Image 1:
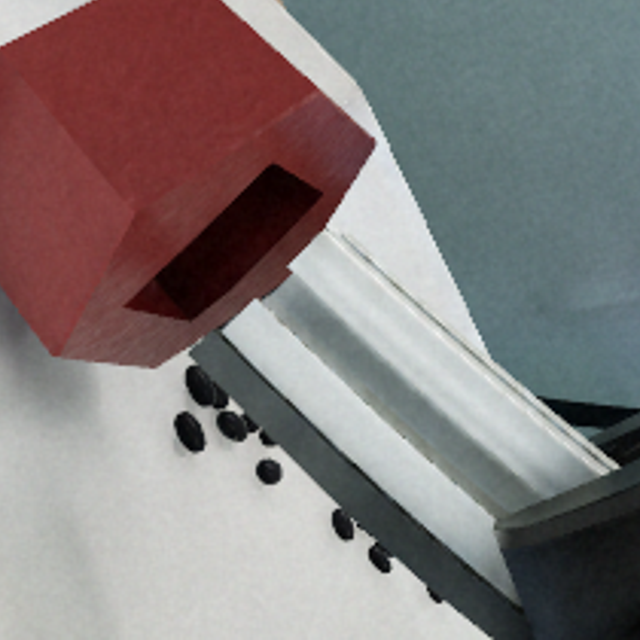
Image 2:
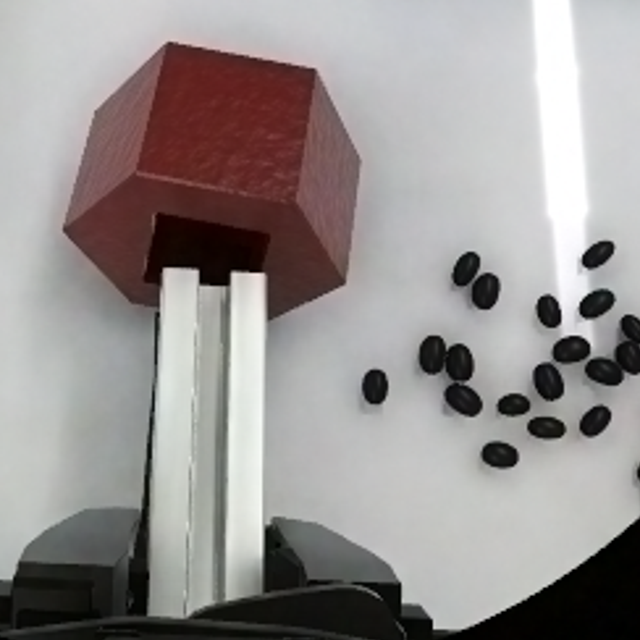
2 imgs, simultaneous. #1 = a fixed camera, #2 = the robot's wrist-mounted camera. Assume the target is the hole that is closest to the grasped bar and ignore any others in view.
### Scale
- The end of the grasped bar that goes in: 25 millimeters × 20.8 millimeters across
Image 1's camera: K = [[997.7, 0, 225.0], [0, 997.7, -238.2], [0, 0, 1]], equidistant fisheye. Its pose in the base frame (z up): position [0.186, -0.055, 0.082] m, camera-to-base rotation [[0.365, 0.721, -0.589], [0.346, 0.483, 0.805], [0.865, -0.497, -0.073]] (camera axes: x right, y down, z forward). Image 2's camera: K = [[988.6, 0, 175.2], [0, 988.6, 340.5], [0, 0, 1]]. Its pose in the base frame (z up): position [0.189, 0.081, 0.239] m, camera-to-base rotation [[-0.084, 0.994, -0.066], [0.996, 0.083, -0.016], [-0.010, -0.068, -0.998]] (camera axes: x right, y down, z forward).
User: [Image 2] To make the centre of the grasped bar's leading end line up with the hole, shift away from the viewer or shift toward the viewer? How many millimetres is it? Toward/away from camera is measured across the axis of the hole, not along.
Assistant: 0.2 mm toward
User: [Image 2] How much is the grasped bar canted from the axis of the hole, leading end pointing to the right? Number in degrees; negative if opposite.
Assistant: -8
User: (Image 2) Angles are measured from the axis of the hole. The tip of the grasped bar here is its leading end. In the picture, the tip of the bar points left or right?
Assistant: left
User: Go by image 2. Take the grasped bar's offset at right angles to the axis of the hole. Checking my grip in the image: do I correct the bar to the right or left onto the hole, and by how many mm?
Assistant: Left, 2.4 mm
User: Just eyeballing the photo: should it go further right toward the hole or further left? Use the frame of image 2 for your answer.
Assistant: It should go further left.
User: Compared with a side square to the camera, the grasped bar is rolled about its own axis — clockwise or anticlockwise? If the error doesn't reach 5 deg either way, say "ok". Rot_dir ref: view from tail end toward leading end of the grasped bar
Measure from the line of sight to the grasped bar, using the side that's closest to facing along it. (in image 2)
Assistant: ok
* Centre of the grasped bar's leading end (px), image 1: (272,290)
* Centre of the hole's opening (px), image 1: (230,248)
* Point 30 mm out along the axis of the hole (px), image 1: (376,396)
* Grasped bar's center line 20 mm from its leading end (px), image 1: (374,387)
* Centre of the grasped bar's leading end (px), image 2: (207,297)
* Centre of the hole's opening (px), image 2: (203,259)
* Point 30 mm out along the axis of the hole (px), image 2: (176,393)
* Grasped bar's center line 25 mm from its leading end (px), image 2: (204,413)
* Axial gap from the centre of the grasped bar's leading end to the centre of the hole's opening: 8.2 mm
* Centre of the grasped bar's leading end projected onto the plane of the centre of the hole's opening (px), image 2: (214,262)
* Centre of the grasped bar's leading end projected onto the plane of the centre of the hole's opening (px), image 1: (235,252)
